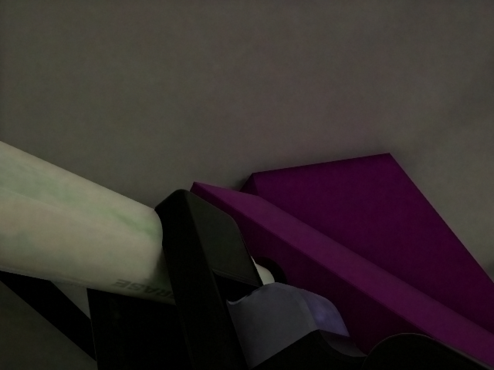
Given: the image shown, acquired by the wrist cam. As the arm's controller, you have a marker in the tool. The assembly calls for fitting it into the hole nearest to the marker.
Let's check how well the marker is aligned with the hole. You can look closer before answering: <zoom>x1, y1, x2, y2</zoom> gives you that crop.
<zoom>40, 70, 340, 370</zoom>
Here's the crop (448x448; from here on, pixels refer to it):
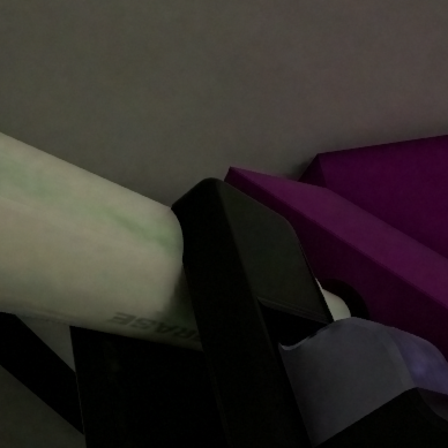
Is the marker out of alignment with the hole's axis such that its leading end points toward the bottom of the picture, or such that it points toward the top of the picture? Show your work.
Leading end at (324, 326)
50 mm back along its center line: (134, 265)
If it were straight, that would be at (113, 353)
The difference has a component of 85.0 px toward the top of the picture
At about 7.71 px/mm, that's 85.0 / 7.71 = 11.0 mm
Its rear end leans asin(11.0 / 50) = 13° that way, so its leading end points toward the bottom of the picture
Answer: down
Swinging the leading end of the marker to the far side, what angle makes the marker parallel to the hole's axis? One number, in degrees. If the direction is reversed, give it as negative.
-4
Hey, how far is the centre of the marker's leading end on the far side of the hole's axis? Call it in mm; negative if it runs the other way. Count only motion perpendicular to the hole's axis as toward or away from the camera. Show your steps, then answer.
Leading end at (324, 326), hole at (329, 326)
Gap along the axis ≈ 2.3 mm
Pushed straight in, it lands at (331, 326)
Its miss has a component of 1.3 px to the near side
Scale that way ≈ 4.12 px/mm
Offset = 1.3 / 4.12 = 0.3 mm
Answer: -0.3
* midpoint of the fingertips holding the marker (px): (183, 254)
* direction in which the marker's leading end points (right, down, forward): [0.53, 0.37, 0.76]
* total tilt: 13°
